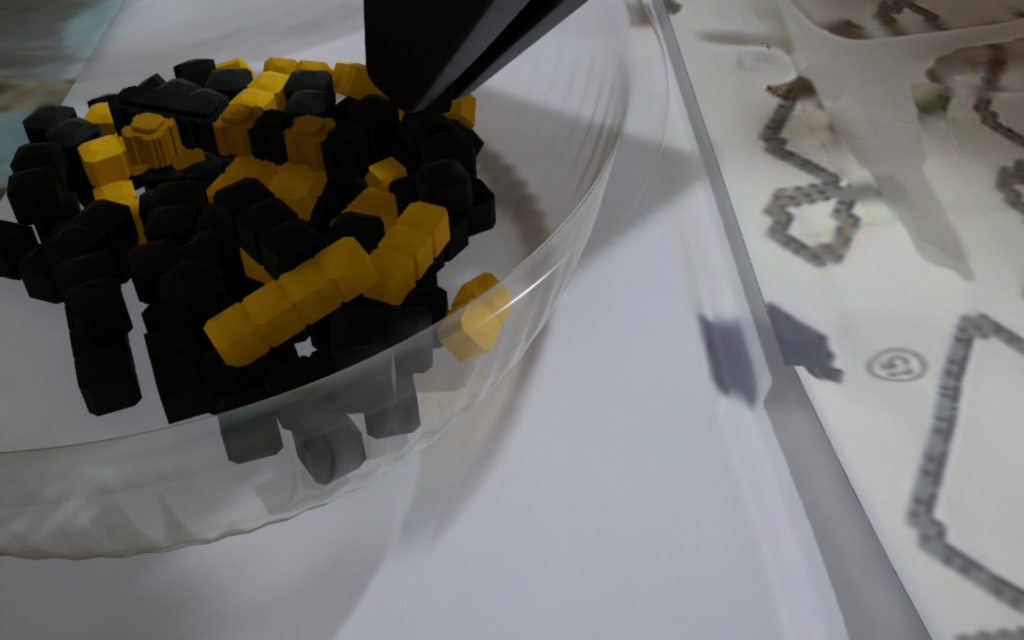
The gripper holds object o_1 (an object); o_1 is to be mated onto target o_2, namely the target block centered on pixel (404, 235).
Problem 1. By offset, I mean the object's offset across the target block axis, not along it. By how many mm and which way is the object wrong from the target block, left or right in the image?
5.1 mm right

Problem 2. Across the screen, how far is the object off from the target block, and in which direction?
5.1 mm to the right

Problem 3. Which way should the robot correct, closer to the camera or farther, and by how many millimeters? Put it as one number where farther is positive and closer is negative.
-9.7 mm

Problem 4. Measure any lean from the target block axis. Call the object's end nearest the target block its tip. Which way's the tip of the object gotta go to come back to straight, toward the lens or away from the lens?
Away

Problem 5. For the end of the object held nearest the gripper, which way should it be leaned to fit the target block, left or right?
left

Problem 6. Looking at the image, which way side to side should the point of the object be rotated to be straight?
Right

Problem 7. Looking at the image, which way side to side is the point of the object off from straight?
Left
